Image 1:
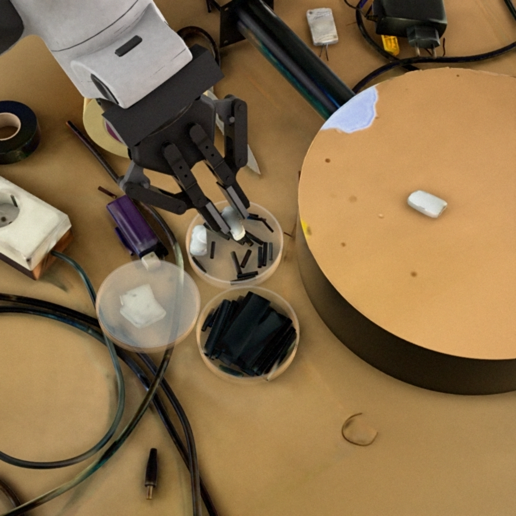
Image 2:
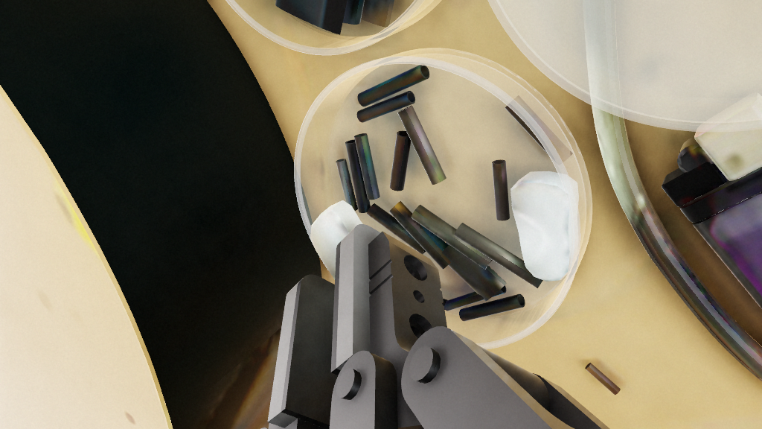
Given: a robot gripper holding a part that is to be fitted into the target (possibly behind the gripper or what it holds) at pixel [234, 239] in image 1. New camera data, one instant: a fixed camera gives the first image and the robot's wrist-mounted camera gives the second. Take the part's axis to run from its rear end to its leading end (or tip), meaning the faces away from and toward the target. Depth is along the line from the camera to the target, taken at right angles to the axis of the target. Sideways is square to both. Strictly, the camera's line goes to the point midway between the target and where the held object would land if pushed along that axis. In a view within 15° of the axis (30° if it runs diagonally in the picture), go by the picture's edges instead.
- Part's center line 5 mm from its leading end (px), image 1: (233, 222)
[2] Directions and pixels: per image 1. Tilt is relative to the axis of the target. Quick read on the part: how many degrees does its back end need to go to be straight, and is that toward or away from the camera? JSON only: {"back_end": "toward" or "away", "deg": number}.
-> {"back_end": "away", "deg": 3}
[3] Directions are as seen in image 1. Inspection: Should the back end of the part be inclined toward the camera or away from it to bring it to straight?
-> The back end should be inclined 3° away from the camera.
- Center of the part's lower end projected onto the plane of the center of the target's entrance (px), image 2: (416, 219)
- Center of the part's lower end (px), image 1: (234, 224)
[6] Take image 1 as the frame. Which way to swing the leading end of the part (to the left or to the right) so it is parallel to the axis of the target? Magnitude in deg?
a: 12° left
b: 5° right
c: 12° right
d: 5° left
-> a
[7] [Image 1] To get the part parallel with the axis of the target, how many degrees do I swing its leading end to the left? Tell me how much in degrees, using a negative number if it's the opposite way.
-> 12
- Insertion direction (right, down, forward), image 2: [0.53, -0.41, 0.74]
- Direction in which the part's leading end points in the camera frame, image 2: [0.36, -0.36, 0.86]
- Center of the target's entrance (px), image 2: (417, 217)
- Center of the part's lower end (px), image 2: (367, 261)
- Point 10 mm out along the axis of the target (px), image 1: (234, 234)
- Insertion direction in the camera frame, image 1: [0.00, 0.50, 0.87]
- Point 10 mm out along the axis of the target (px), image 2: (399, 233)
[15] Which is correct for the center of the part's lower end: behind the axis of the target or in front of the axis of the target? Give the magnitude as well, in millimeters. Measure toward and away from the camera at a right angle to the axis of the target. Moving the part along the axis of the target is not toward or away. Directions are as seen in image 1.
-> 0 mm
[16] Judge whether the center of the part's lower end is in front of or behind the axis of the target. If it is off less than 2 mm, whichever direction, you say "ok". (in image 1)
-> ok
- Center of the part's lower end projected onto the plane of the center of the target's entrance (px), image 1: (234, 239)
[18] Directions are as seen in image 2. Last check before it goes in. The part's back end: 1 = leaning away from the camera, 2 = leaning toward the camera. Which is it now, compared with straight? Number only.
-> 2
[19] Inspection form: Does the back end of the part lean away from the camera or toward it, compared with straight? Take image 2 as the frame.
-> The back end leans 11° toward the camera.
